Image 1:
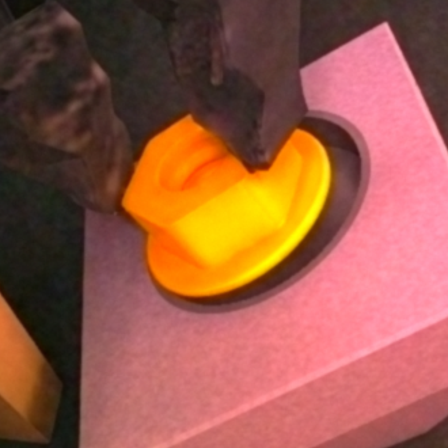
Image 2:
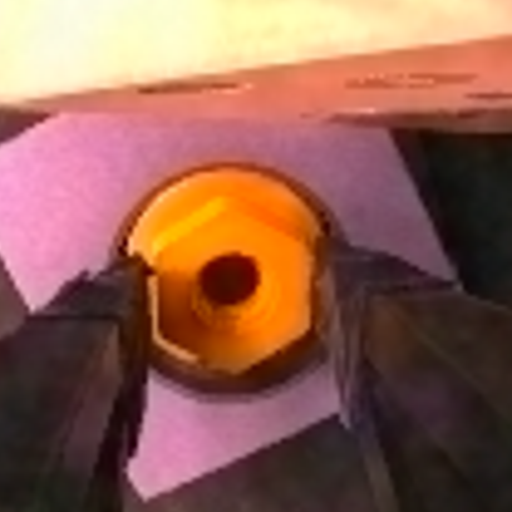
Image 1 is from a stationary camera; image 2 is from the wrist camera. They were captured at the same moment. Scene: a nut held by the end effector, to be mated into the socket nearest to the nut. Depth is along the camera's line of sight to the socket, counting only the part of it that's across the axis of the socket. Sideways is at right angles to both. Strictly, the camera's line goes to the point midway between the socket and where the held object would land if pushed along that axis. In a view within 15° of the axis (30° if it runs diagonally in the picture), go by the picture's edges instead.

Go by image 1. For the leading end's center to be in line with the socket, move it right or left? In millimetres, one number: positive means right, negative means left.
2.6
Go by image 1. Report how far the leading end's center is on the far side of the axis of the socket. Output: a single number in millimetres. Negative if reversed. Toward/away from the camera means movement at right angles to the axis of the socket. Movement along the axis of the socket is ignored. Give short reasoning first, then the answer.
Image 1: leading end at x=239, y=212, socket at x=253, y=205
Image 2: leading end at x=228, y=269, socket at x=230, y=288
Let g be the gap along the axis, d the offset away from image 1's camera, and s the offset to the right in image 1
s ≈ -2.6 mm
In image 1 it looks 0.6 mm out along the axis: 0.81 g + 0.59 d + 0.01 s = 0.6
In image 2 it looks 0.0 mm across the axis (right is positive): 0.6 d - 0.8 s = 0.0
Solving: g = 3.3 mm, d = -3.5 mm
So: -3.5
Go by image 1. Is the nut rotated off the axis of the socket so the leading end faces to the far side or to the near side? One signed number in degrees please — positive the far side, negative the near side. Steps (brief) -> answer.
If it were straight, the nut would be seen about 54° from end-on
It's seen about 56° from end-on
Its tail end leans 56 - 54 = 2° to the far side, so its leading end points to the near side
So: -2
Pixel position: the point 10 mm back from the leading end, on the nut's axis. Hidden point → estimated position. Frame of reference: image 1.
x=203, y=170
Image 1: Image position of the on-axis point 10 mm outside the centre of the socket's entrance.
x=220, y=165
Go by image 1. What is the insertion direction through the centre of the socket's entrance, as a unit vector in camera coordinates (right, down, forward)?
[0.41, 0.51, 0.76]
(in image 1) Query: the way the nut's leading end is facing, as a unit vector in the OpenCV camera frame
[0.42, 0.52, 0.74]
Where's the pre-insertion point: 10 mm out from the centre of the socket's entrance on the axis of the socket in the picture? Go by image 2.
x=233, y=305
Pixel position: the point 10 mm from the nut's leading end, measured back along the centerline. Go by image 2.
x=232, y=288
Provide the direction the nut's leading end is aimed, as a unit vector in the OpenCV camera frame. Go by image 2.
[-0.01, -0.20, 0.98]
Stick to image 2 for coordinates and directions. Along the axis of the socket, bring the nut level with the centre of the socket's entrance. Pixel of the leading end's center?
x=227, y=264
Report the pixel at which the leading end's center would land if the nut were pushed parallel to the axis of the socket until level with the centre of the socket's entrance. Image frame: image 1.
x=249, y=224
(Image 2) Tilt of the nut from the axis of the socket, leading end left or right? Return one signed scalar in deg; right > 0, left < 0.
-1
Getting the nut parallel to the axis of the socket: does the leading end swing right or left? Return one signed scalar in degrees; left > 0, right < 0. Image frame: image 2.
-1
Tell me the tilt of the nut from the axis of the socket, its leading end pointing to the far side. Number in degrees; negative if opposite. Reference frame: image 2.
-1
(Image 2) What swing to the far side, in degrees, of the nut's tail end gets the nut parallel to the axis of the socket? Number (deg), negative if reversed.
-1
